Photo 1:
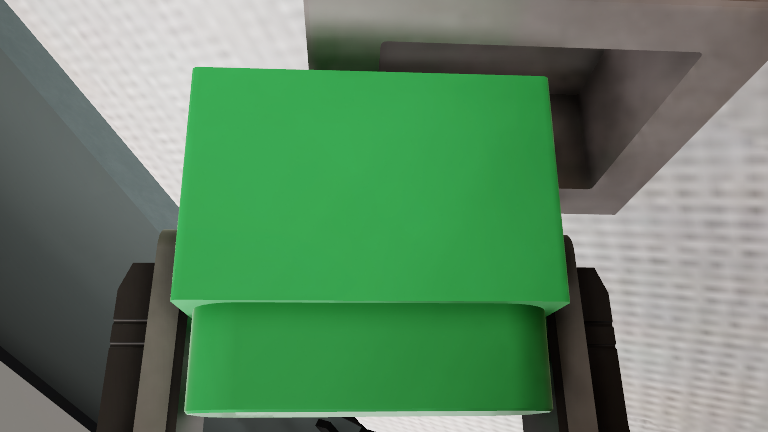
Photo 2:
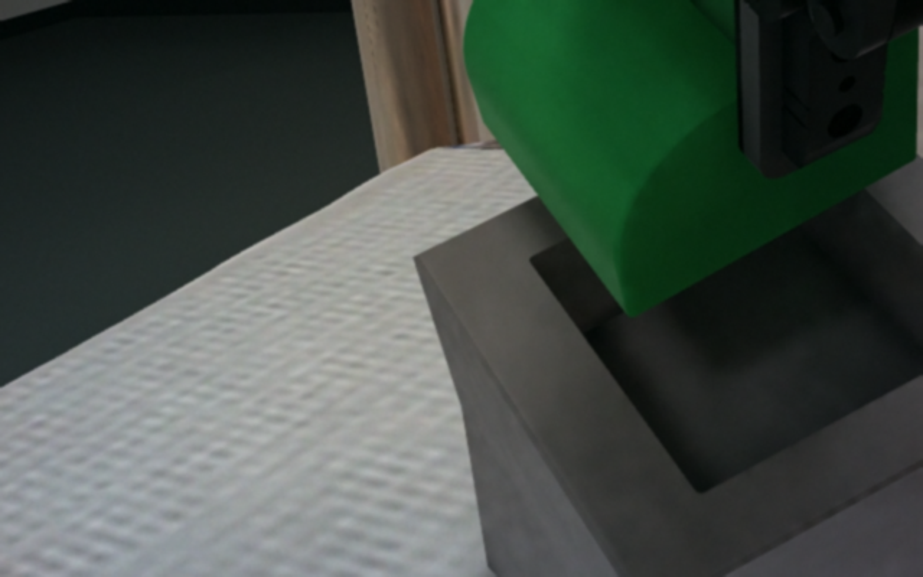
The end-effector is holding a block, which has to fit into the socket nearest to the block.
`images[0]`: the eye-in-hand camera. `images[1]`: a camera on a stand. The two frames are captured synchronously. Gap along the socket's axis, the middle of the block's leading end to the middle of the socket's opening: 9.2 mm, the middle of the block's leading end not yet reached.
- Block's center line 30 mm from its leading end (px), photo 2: [668, 26]
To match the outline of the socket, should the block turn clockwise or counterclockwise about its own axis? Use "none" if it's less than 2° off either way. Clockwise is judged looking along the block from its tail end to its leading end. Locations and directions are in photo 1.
none
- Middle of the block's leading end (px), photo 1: [366, 146]
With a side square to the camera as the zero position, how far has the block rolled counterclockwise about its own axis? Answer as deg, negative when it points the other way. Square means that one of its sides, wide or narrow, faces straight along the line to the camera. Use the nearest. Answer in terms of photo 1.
-2
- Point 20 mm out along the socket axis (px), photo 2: [750, 221]
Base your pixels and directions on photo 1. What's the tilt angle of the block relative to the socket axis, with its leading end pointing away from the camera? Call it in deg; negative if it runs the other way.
-4
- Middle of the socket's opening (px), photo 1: [507, 129]
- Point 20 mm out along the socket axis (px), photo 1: [513, 207]
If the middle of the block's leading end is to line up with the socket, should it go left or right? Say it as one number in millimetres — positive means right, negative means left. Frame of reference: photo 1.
31.8
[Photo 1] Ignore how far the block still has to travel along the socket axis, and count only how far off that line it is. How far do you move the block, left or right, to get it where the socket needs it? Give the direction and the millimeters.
31.8 mm right
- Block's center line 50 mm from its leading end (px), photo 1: [366, 383]
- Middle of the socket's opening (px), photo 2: [753, 291]
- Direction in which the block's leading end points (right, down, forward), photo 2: [0.24, 0.58, 0.78]
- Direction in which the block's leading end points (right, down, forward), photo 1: [-0.01, -0.95, 0.32]
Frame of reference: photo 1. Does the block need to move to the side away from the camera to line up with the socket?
Yes
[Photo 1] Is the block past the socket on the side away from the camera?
No
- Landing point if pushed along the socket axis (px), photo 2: [689, 169]
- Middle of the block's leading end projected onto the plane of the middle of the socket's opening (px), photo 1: [366, 110]
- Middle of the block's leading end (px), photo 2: [687, 137]
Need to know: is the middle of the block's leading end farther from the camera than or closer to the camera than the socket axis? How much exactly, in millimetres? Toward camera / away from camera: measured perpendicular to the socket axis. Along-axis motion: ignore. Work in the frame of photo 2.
Farther, 32.3 mm
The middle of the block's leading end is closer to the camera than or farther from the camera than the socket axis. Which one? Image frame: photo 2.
Farther
